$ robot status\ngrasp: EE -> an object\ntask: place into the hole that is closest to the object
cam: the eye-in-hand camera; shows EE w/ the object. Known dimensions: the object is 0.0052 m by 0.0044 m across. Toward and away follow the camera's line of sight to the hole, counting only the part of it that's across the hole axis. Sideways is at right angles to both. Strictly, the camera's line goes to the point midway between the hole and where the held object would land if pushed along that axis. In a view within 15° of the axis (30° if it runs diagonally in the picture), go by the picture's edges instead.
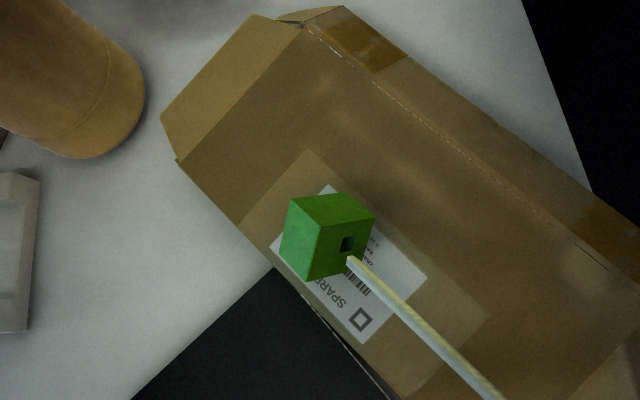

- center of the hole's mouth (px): x=347, y=244
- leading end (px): x=349, y=259
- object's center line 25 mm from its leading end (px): x=382, y=291
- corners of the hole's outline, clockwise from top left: x=343, y=237, x=356, y=235, x=351, y=250, x=338, y=253
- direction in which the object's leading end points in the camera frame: [-0.50, -0.43, 0.75]
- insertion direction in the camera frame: [-0.56, -0.49, 0.67]
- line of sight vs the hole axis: 54 degrees
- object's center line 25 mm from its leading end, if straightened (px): x=385, y=294
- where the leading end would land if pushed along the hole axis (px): x=338, y=249
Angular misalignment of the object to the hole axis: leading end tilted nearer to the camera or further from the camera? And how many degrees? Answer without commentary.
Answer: 7 degrees further
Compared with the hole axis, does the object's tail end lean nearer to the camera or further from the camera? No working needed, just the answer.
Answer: nearer
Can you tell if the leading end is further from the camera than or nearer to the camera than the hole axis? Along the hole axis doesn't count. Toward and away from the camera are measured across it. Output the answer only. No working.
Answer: nearer
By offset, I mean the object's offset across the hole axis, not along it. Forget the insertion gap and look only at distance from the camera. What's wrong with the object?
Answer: Too close to the camera.
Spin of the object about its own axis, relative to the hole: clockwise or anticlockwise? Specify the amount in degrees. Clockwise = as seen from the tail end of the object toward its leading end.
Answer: Can't tell exactly from this view: somewhere between 23 degrees clockwise and 13 degrees anticlockwise. I'd look again from closer, or from another side.
